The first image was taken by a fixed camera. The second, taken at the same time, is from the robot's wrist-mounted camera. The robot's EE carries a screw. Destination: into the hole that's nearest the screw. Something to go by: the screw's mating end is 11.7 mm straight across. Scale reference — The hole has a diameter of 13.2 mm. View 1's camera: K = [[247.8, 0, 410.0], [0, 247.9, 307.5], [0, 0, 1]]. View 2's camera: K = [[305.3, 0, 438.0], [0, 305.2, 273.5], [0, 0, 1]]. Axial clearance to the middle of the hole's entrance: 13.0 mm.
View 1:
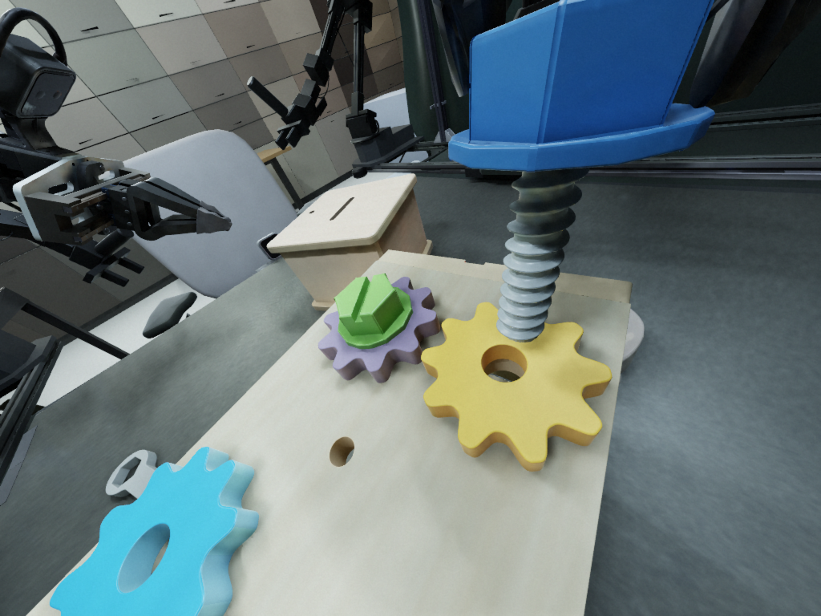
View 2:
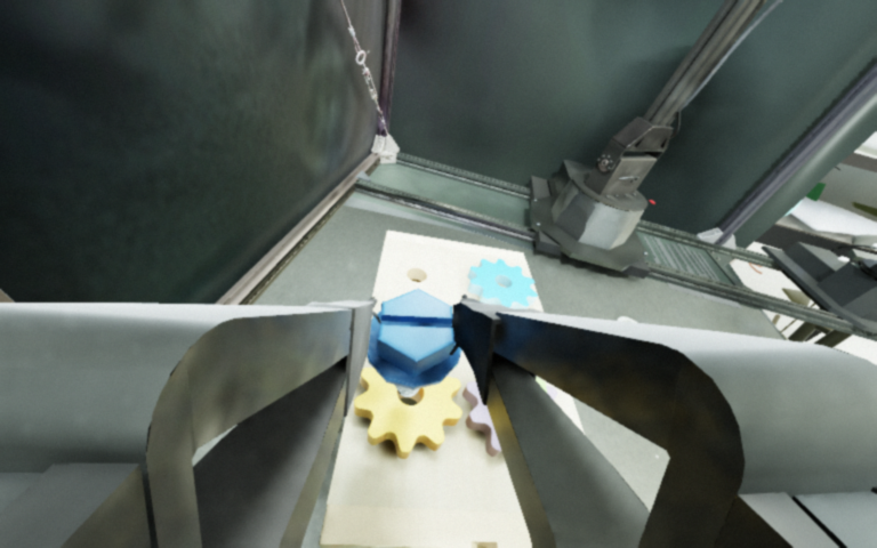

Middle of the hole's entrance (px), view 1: [503, 362]
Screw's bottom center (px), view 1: [517, 329]
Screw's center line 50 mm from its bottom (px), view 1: [561, 93]
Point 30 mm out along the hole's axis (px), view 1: [500, 292]
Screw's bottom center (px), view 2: [408, 385]
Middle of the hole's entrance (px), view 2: [410, 392]
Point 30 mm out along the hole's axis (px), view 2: [420, 359]
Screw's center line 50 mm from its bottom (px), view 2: [416, 334]
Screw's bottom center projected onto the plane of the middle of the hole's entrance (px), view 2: [404, 398]
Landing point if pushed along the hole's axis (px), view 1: [516, 355]

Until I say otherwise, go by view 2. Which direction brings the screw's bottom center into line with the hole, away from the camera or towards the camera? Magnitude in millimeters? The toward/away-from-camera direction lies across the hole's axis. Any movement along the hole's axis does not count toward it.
Away, 4.3 mm

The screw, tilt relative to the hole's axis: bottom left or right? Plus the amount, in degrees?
Right, 2 deg

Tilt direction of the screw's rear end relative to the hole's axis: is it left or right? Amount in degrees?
Left, 2 deg

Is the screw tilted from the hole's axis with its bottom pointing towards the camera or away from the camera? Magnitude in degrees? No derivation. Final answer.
Away, 9 deg

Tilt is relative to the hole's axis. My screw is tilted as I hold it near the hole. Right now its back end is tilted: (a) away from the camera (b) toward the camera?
b
